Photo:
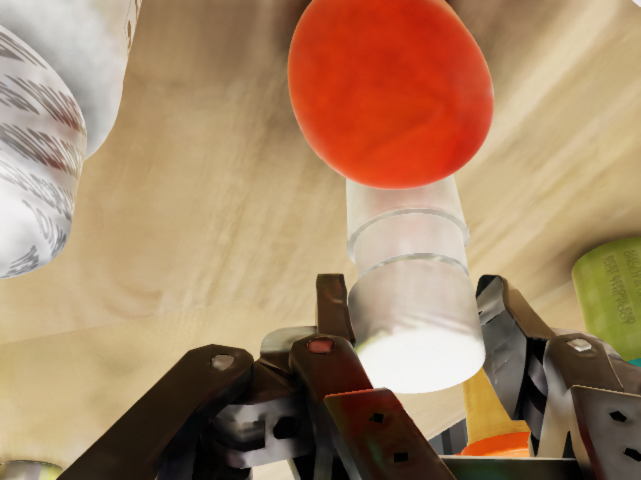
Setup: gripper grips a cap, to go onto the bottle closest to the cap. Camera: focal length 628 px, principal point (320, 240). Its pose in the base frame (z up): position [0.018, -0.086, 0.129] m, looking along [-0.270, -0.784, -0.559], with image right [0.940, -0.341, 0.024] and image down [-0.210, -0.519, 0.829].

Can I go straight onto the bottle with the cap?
No. Swing the cap's tail end 5.2° to the far side, pivoting on its leading end. Shift the cap 1.1 mm right. Then guide it straight on.
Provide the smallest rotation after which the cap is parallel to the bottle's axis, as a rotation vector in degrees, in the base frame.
[5, -2, 0]
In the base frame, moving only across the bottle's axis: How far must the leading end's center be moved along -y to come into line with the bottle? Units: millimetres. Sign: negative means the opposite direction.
-0.2
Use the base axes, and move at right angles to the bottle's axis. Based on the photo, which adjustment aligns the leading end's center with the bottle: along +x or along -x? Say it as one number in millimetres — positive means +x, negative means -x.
1.1
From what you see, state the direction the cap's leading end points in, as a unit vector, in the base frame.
[-0.03, -0.09, -1.00]
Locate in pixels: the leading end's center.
(409, 297)
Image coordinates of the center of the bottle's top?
(412, 283)
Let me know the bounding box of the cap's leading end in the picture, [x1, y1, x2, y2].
[347, 259, 473, 330]
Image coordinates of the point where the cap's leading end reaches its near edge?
(405, 259)
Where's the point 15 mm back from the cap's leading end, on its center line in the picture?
(416, 348)
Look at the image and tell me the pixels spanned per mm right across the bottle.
3.8
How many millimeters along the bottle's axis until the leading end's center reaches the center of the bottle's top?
3.7 mm
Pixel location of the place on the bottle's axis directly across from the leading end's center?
(413, 296)
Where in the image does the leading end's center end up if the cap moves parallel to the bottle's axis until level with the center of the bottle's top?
(408, 285)
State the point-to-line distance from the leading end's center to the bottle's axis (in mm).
1.2
